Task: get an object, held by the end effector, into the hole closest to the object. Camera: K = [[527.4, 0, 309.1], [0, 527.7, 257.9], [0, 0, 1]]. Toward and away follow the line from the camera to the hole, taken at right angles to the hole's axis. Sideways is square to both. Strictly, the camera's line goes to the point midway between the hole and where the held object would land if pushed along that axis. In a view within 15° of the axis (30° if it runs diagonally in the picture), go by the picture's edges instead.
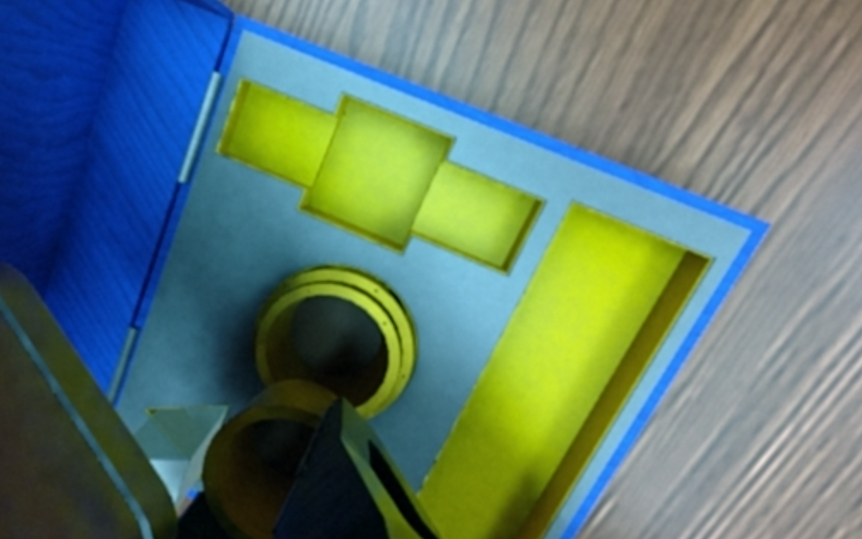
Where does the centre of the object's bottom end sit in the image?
[298, 430]
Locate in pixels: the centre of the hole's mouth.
[326, 355]
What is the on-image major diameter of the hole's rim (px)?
126 px
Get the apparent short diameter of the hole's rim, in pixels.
116 px
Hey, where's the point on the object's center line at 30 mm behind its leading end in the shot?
[281, 483]
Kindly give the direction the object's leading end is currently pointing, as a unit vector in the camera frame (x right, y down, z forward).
[0.13, -0.14, 0.98]
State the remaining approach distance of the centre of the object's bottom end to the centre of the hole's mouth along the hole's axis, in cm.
1.95 cm
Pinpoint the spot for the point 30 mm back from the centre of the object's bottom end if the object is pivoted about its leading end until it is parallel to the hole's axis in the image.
[275, 487]
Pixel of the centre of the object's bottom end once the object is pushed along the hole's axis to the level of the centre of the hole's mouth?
[309, 402]
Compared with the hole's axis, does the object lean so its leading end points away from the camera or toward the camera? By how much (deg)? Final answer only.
away, 3 deg
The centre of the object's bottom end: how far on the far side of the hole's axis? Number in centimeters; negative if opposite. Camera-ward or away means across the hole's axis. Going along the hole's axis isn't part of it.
1.90
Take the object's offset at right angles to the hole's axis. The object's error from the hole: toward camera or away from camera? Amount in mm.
Away from camera, 19.0 mm.
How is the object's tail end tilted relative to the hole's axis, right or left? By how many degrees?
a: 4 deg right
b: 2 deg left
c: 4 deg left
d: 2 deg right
d
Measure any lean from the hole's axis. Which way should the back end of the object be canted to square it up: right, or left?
It should be canted left.
